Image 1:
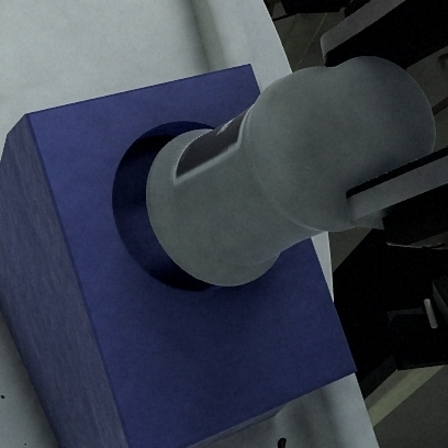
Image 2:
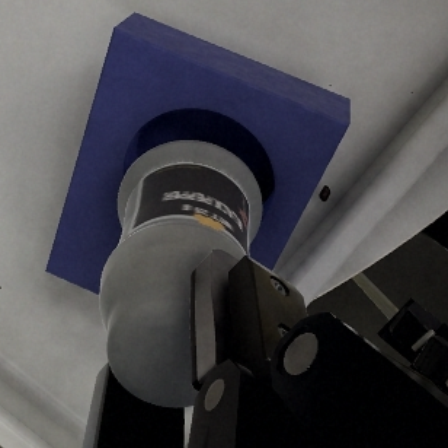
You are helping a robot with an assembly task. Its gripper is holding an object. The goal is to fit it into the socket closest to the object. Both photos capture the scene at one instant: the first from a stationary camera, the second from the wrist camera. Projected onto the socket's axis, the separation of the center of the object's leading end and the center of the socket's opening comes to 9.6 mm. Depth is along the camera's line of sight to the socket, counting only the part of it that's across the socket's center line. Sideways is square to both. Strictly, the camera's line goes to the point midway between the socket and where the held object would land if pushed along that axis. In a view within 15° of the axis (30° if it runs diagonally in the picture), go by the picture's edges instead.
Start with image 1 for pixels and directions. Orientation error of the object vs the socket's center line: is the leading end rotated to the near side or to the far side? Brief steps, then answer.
Leading end at (214, 207)
50 mm back along its center line: (331, 144)
If it were straight, that would be at (312, 166)
The difference has a component of 27.8 px to the far side
At about 3.6 px/mm, that's 27.8 / 3.6 = 7.7 mm
Its tail end leans asin(7.7 / 50) = 9° that way, so its leading end points to the near side
Answer: Near side
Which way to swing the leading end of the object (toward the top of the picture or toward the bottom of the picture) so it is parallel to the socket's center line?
Up
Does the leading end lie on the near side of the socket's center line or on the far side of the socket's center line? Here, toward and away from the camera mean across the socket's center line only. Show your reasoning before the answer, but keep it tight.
Image 1: leading end at (214, 207), socket at (193, 204)
Image 2: leading end at (189, 205), socket at (196, 181)
Let g be the gap along the axis, d the offset away from image 1's camera, and s the offset downward in image 1
s ≈ 3.3 mm
In image 1 it looks 4.9 mm out along the axis: 0.46 g + 0.89 d - 0.01 s = 4.9
In image 2 it looks 7.5 mm out along the axis: 0.49 g - 0.13 d + 0.86 s = 7.5
Solving: g = 9.7 mm, d = 0.5 mm
Answer: Far side
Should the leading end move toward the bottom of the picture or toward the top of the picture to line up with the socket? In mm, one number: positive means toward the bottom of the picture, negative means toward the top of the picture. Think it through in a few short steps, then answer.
Leading end at (214, 207), socket at (193, 204)
Gap along the axis ≈ 9.6 mm
Pushed straight in, it lands at (200, 214)
Its miss has a component of 11.6 px toward the bottom of the picture
Scale that way ≈ 3.53 px/mm
Offset = 11.6 / 3.53 = 3.3 mm
Answer: -3.3
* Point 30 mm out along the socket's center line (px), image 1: (242, 181)
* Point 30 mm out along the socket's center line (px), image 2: (174, 229)
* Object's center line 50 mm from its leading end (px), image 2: (177, 304)
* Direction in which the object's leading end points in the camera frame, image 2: [0.10, -0.45, 0.89]
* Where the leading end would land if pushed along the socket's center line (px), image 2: (196, 190)
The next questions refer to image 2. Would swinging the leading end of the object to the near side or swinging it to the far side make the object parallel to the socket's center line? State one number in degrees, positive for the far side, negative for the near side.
-4
